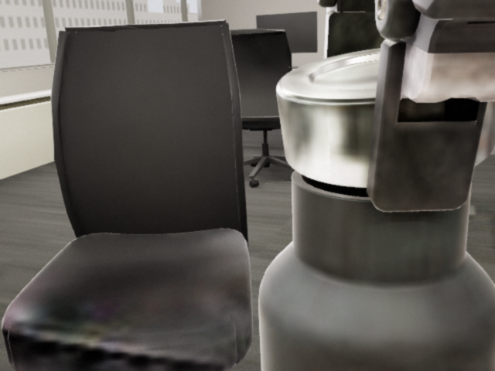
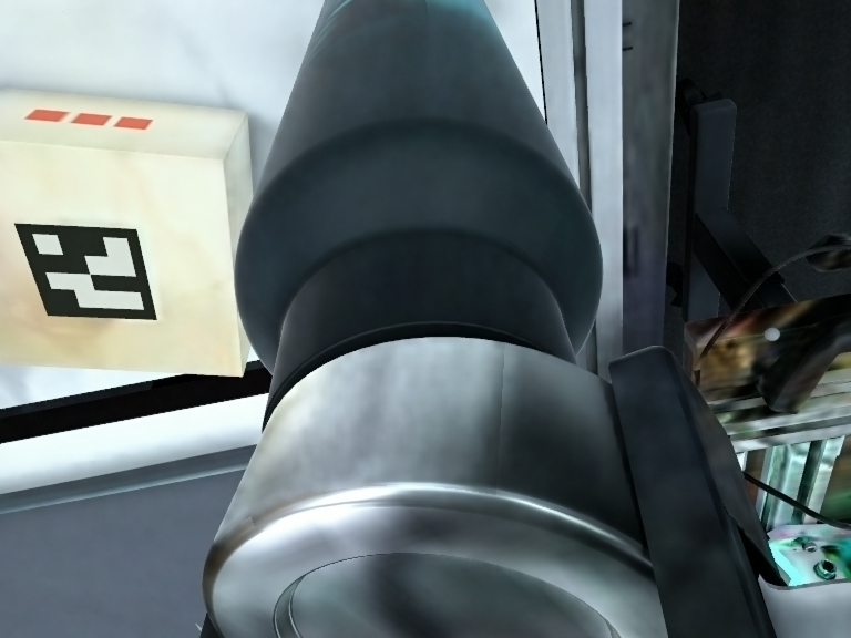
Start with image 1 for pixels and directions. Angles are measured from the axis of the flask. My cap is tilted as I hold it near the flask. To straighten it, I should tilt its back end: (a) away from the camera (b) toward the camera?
a
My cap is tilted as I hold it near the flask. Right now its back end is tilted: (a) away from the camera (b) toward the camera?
b
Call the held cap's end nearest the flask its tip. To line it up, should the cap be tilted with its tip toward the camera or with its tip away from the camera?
Tilt it 10° with its tip toward the camera.
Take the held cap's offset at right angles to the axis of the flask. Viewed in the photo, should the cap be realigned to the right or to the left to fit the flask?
Left
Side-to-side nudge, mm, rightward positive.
-2 mm
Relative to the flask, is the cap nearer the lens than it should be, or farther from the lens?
Farther
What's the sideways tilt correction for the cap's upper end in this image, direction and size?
Right, 4°
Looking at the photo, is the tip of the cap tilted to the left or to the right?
To the right.
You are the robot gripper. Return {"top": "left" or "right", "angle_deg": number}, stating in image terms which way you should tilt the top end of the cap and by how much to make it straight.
{"top": "right", "angle_deg": 4}
